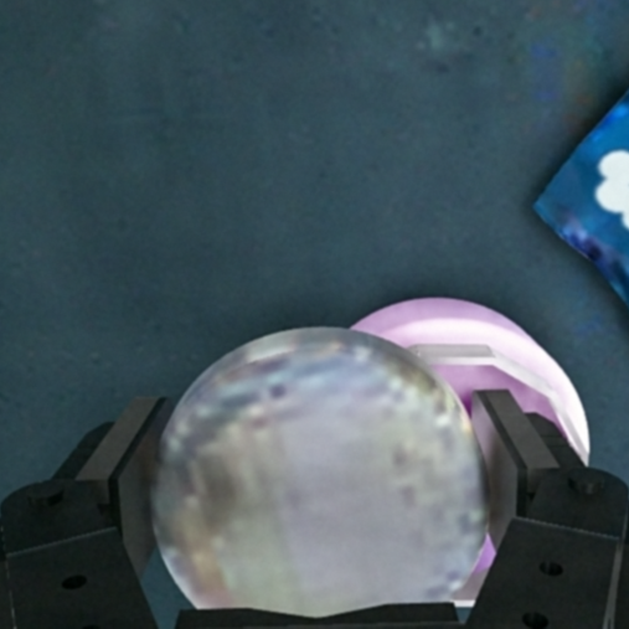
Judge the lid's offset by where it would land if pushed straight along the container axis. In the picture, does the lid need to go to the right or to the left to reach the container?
It needs to go to the right.

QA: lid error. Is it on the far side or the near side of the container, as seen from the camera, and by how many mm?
Near side, 7.7 mm
